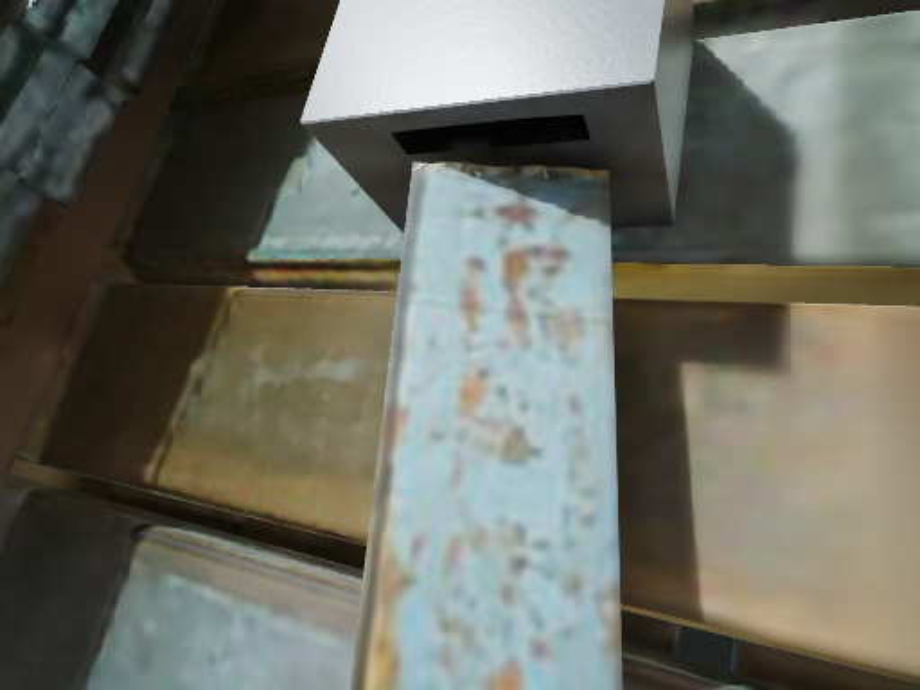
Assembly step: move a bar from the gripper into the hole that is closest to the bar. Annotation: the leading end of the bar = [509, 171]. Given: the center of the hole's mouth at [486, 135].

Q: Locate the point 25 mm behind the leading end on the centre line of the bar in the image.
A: [504, 271]

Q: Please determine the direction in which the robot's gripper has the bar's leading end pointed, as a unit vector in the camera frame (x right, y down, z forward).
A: [0.07, -0.93, 0.36]

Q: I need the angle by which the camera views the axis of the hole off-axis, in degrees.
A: 54.1°

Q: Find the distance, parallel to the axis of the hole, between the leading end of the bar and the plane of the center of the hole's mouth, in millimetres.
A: 4.0 mm

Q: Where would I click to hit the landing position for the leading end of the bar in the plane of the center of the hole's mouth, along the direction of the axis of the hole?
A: [512, 156]

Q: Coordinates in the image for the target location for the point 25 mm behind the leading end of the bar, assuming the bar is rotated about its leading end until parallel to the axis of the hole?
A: [488, 273]

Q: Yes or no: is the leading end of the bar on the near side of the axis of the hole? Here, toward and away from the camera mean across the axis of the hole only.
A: no

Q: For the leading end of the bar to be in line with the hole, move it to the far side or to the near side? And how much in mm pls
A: near side, 5.2 mm

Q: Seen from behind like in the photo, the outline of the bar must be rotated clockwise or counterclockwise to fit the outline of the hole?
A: counterclockwise

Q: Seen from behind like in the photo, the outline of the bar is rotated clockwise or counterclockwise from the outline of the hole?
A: clockwise

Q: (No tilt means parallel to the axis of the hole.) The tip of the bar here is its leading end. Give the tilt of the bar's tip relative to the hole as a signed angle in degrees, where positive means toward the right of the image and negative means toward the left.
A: -7.1°

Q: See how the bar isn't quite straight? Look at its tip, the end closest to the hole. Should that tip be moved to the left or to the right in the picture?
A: Right

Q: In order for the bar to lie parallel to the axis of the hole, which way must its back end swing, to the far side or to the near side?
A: far side

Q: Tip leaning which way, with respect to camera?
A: Away from the camera.
